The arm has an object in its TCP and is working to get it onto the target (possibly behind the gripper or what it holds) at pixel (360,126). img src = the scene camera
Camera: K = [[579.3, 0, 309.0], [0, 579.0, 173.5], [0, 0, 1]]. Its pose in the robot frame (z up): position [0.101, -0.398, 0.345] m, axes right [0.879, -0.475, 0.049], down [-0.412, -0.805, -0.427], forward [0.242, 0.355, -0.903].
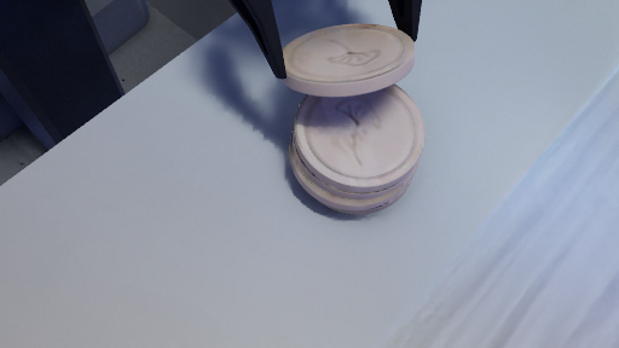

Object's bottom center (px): (346, 64)
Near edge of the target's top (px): (348, 185)
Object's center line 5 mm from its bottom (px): (345, 56)
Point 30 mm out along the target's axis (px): (367, 99)
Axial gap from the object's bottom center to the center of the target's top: 24 mm
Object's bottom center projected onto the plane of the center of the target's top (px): (342, 87)
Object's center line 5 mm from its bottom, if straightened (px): (347, 59)
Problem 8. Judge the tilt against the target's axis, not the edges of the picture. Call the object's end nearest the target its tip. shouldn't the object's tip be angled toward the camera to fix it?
no
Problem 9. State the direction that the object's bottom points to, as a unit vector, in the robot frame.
[-0.07, -0.50, -0.87]
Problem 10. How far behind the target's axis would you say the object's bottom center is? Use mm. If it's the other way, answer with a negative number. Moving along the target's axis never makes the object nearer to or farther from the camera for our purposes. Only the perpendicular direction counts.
25
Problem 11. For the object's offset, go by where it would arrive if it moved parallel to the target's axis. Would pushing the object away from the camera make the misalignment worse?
Yes
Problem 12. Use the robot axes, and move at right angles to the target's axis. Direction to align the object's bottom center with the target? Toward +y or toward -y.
-y
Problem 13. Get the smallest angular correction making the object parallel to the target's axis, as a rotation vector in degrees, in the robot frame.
[30, -4, 0]
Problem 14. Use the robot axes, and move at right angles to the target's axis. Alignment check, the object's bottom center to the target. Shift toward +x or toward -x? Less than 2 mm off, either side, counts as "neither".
-x
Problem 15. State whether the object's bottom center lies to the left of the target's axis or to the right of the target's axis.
Left
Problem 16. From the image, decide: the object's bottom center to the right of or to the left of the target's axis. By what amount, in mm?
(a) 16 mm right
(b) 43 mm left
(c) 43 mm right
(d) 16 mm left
d
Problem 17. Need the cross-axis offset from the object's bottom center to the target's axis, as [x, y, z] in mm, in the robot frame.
[-4.3, -29.1, 0.0]
